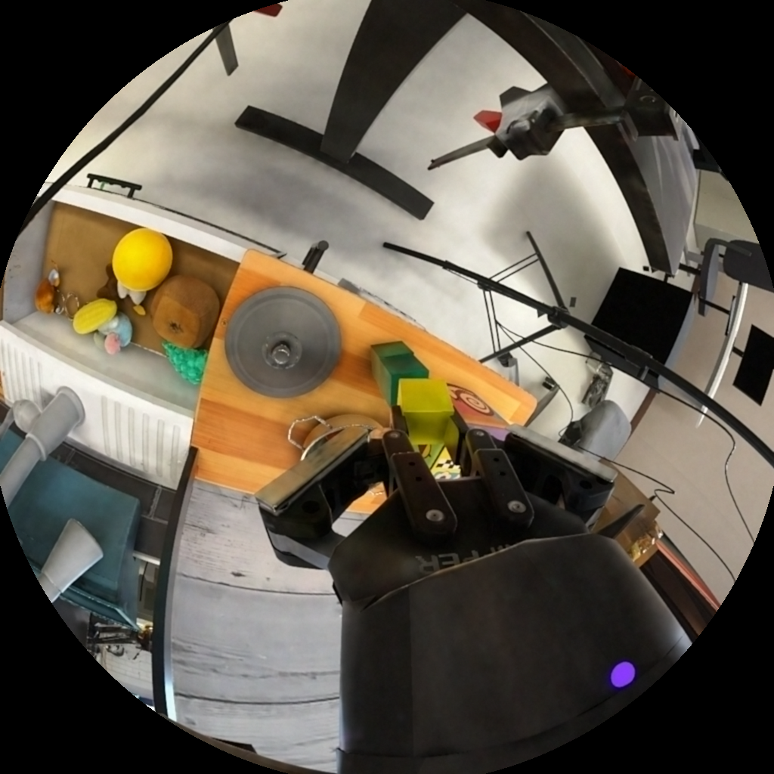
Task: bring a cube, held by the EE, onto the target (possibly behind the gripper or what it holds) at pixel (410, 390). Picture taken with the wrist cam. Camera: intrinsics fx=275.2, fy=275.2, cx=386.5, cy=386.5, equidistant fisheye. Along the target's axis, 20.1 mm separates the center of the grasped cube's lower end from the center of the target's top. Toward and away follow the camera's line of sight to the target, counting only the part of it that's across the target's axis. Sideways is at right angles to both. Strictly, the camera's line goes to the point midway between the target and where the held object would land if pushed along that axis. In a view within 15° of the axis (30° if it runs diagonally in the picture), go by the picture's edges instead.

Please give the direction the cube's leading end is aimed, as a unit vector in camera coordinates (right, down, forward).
[-0.03, -0.66, 0.75]

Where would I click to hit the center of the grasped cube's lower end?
(419, 396)

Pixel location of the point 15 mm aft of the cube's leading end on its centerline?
(422, 412)

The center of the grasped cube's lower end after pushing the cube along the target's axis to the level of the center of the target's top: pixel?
(408, 382)

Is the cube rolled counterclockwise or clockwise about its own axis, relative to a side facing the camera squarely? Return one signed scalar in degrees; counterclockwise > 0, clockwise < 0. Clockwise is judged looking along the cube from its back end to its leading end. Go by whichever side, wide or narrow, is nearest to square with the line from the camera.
-14

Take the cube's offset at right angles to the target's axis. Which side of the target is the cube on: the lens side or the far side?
the lens side

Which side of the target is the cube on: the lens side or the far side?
the lens side

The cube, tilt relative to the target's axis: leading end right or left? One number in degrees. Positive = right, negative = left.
19

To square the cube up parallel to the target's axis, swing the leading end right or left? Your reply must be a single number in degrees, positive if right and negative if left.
-19
